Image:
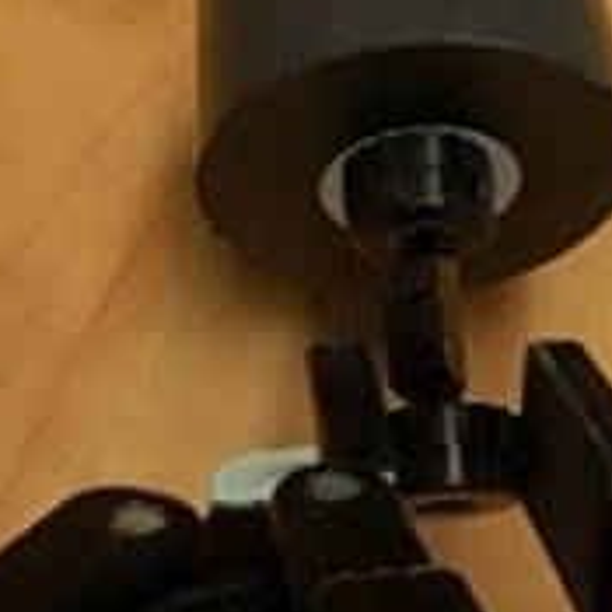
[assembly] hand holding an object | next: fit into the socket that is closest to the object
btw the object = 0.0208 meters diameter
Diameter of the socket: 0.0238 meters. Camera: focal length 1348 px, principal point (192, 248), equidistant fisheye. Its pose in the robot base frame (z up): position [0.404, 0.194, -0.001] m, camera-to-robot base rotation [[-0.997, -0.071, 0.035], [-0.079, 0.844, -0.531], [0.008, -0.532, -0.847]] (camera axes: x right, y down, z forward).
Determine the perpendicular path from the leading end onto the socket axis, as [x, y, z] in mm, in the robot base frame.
[-2.2, -0.2, -8.6]
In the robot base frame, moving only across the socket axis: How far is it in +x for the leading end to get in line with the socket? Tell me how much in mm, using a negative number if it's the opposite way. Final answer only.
-2.2
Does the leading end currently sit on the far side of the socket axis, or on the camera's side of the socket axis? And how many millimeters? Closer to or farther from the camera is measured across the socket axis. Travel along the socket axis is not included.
8.9 mm to the camera's side
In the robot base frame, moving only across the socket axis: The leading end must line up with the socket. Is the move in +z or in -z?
-z
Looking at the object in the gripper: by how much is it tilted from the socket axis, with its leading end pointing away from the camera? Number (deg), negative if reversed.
-9
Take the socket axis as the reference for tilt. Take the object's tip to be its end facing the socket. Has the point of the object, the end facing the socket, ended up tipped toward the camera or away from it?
Toward the camera
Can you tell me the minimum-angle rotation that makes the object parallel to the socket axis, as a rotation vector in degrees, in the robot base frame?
[9, 1, -1]
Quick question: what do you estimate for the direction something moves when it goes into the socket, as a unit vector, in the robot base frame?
[0.08, -1.00, 0.00]
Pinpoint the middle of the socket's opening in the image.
(420, 187)
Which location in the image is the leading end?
(415, 162)
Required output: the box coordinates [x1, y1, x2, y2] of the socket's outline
[339, 138, 501, 231]
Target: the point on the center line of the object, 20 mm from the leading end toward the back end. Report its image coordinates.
(427, 296)
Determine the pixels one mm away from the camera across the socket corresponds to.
3.9
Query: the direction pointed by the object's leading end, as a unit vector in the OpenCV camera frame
[-0.02, -0.92, 0.40]
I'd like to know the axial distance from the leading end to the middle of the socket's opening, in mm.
1.9
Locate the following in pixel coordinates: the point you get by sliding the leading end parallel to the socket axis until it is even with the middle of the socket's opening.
(414, 151)
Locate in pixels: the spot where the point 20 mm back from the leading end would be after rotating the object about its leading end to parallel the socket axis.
(428, 286)
